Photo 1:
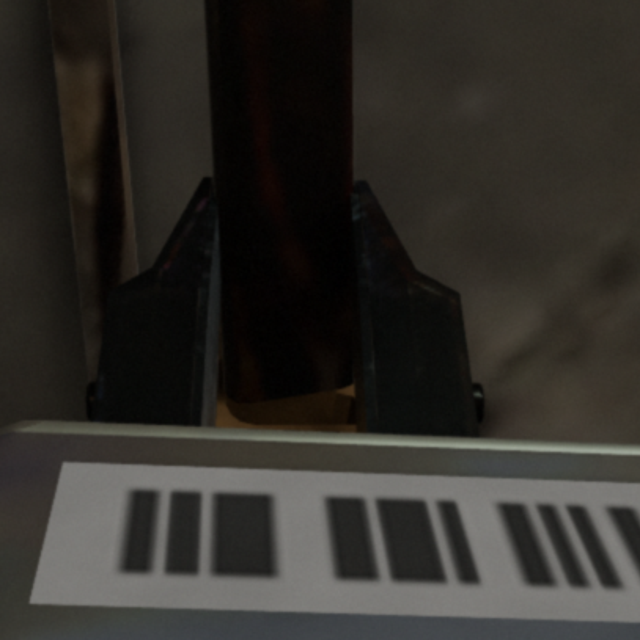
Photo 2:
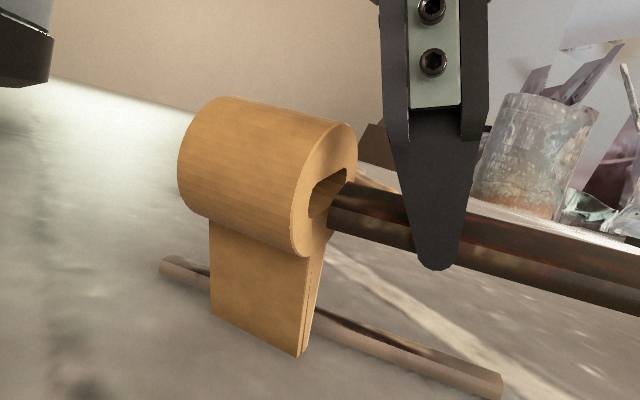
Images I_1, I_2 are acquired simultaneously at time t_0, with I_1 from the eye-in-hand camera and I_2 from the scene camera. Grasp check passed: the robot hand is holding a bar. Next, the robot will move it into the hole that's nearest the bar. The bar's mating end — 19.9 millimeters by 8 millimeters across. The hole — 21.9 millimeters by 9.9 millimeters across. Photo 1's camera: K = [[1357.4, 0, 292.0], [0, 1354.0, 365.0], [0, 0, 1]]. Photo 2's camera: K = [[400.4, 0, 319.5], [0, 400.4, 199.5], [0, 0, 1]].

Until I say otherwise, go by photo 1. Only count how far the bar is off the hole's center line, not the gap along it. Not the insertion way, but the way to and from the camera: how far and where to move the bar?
2 mm closer to the camera
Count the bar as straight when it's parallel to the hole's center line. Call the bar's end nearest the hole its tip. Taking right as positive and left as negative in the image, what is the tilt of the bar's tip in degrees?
10°
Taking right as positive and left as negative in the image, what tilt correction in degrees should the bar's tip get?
-10°
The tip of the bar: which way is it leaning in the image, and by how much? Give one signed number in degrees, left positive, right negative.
-10°
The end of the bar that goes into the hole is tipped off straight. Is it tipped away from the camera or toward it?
away
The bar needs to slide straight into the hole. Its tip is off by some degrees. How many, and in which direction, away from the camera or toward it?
3 degrees, away from the camera.
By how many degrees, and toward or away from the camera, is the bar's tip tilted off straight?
3 degrees, away from the camera.
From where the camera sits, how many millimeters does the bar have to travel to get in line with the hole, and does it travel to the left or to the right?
2 mm, to the right
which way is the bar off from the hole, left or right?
left
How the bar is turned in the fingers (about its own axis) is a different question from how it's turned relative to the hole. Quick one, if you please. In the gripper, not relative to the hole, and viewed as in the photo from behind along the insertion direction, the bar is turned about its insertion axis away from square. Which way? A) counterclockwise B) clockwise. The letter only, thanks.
A
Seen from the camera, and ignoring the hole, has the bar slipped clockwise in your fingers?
No
